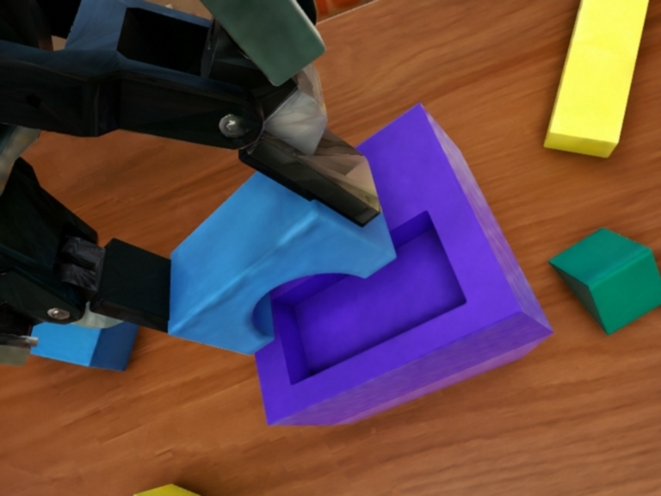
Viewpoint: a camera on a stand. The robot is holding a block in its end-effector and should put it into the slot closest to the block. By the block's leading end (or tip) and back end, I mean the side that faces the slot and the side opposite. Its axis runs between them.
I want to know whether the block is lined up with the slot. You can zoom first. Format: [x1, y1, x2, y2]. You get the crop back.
[170, 90, 530, 450]
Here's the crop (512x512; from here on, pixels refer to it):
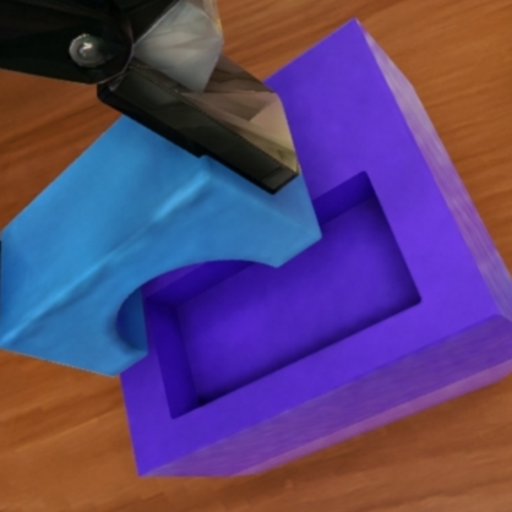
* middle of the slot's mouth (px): x=265, y=299
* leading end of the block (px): x=197, y=257
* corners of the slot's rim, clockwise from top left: x=145, y=298, x=365, y=169, x=422, y=301, x=171, y=421
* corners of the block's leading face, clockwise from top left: x=105, y=271, x=288, y=125, x=324, y=238, x=114, y=379
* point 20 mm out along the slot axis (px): x=209, y=279
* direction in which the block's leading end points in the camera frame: [0.69, 0.34, 0.64]
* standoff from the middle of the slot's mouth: 11 mm
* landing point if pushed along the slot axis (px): x=227, y=269
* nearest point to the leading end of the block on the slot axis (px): x=236, y=289
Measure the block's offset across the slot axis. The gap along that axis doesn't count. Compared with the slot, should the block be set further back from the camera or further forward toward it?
Further forward
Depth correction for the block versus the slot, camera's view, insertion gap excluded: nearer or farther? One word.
nearer
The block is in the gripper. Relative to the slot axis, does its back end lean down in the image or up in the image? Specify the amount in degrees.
up, 1 degree
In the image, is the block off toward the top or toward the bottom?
Top
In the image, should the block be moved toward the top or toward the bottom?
Bottom
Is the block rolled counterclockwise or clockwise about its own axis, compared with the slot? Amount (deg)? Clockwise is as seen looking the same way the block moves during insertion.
counterclockwise, 1 degree
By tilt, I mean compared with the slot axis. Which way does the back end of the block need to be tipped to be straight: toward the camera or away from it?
The back end needs to be tipped toward the camera.
